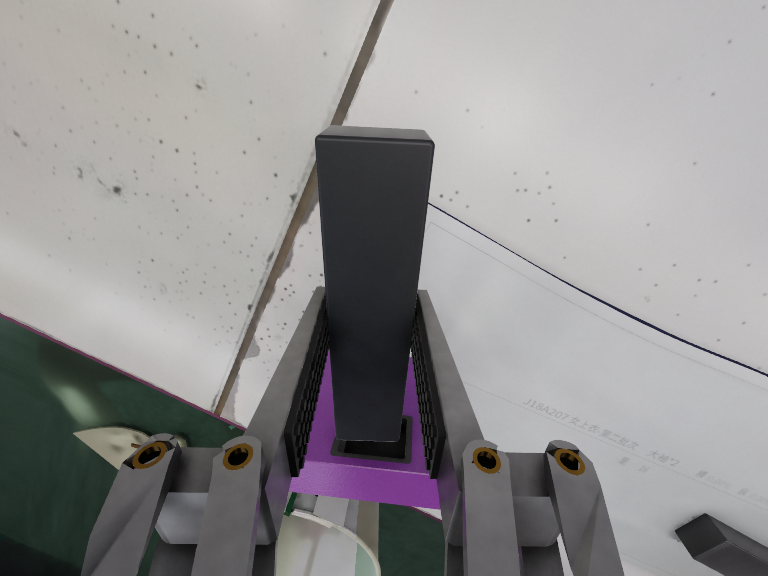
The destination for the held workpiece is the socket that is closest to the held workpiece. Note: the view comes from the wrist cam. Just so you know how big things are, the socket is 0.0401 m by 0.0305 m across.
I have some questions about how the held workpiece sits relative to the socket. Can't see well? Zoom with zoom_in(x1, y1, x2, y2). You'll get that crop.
zoom_in(160, 150, 510, 500)
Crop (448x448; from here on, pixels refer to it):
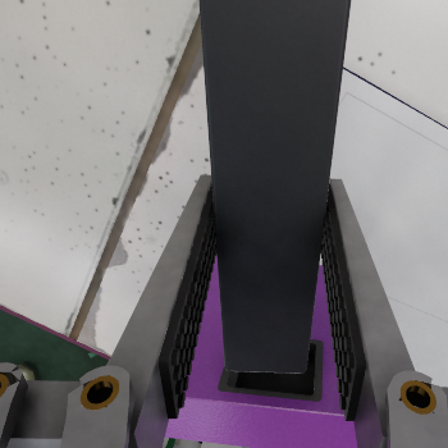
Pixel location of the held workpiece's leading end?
x=267, y=346
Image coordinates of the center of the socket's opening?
x=273, y=363
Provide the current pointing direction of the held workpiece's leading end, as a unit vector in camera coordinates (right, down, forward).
[-0.04, 0.84, 0.55]
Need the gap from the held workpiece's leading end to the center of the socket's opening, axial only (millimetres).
18.2 mm
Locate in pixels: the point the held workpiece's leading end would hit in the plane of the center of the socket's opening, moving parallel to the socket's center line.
x=266, y=376
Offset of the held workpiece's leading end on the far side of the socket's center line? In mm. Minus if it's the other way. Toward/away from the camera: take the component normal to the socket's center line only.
-7.0
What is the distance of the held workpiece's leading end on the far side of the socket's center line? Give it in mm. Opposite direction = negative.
-7.0
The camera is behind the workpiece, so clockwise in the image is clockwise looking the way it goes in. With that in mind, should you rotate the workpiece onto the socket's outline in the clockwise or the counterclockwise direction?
Rotate it in the clockwise direction.
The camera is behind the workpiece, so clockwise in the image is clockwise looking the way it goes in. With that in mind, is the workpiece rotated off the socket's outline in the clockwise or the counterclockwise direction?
It's rotated off in the counterclockwise direction.
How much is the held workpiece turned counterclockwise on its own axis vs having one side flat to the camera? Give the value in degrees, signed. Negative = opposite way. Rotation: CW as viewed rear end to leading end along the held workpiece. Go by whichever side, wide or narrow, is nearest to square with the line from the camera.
-1.4
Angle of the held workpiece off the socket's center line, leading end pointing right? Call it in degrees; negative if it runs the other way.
-1.0
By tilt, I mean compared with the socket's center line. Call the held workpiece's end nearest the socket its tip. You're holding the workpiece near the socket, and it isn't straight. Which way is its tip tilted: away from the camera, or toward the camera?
away
